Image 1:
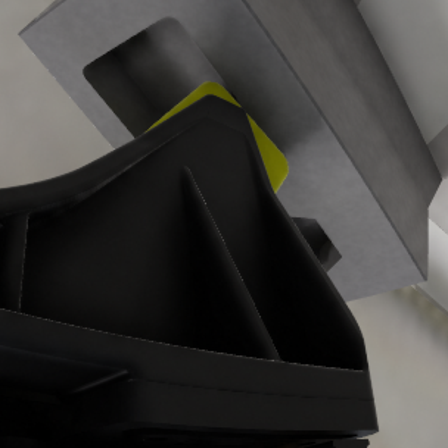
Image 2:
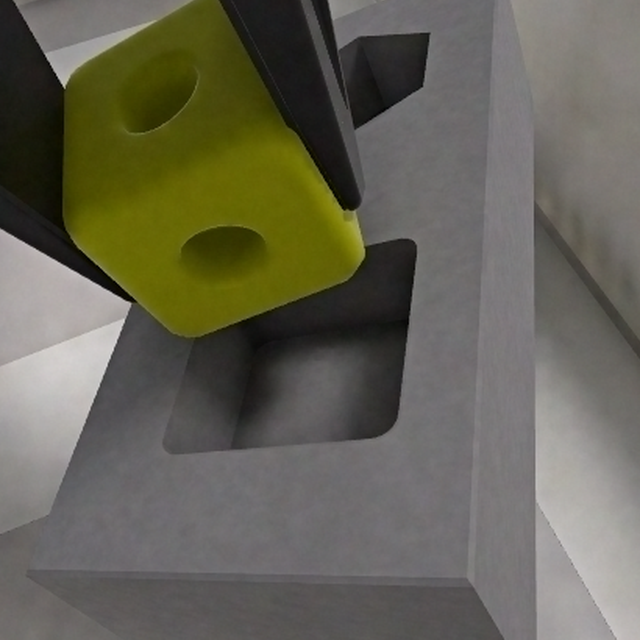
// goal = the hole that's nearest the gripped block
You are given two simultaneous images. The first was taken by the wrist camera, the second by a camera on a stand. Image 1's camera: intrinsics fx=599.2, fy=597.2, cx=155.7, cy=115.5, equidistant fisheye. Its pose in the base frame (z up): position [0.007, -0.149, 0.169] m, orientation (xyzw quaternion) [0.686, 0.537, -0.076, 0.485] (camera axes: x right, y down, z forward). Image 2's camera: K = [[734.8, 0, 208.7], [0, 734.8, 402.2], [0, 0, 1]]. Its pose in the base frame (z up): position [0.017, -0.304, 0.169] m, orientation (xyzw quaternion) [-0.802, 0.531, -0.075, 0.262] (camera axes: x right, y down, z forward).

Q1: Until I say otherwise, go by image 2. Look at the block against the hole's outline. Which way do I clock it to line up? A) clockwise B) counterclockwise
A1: A
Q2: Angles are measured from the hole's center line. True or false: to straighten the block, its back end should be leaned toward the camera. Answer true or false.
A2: false
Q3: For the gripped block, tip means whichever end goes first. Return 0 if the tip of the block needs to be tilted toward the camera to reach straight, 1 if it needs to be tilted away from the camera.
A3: 0
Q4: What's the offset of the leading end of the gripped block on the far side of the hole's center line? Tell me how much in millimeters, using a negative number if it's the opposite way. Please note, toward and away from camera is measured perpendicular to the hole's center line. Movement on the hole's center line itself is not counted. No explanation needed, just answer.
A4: 21
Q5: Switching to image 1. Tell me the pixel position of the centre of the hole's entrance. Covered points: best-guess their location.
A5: [162, 93]
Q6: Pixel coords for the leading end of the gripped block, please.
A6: [218, 149]
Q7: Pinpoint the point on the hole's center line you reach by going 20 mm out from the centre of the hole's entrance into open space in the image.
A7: [137, 134]
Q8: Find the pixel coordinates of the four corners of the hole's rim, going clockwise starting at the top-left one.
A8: [78, 70], [172, 12], [251, 118], [154, 161]
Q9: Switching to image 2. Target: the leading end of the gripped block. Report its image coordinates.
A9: [260, 236]
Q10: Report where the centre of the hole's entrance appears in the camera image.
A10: [288, 344]
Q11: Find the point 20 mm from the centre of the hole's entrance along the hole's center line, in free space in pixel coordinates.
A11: [226, 250]
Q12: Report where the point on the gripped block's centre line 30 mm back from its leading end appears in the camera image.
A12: [166, 108]
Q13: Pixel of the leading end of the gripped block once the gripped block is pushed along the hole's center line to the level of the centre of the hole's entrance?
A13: [273, 258]
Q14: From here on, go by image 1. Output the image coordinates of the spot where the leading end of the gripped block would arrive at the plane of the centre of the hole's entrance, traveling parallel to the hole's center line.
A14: [222, 138]
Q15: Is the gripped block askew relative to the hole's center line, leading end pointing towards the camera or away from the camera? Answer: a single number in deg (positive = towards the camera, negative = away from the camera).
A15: -4
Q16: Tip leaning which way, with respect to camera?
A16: Away from the camera.
